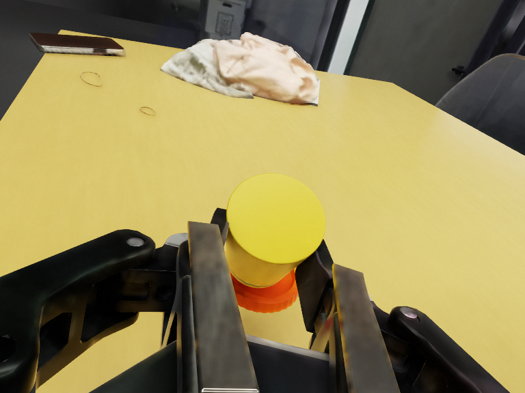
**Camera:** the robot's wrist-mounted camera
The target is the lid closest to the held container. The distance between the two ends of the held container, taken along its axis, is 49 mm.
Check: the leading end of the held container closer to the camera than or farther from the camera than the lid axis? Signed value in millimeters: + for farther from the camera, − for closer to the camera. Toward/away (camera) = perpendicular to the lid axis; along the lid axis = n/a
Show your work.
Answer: Bottom at [257, 256], lid at [261, 268]
Gap along the axis ≈ 13.9 mm
Pushed straight in, it lands at [252, 273]
Its miss has a component of 7.9 px closer to the camera
Scale that way ≈ 1.29 px/mm
Offset = 7.9 / 1.29 = 6.1 mm
Final answer: -6.1
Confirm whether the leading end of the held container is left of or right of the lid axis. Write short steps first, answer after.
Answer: Bottom at [257, 256], lid at [261, 268]
Gap along the axis ≈ 13.9 mm
Pushed straight in, it lands at [252, 273]
Its miss has a component of 7.5 px left
Scale that way ≈ 1.77 px/mm
Offset = 7.5 / 1.77 = 4.2 mm
Final answer: Left
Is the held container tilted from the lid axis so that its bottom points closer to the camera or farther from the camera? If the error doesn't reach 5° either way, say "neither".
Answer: Farther
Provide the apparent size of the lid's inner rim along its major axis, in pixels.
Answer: 68 px
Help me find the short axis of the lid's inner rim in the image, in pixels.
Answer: 49 px
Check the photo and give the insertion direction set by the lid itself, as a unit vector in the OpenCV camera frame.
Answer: [-0.22, 0.81, 0.54]
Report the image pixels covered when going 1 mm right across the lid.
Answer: 1.7
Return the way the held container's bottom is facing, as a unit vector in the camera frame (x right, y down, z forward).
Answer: [-0.18, 0.50, 0.85]
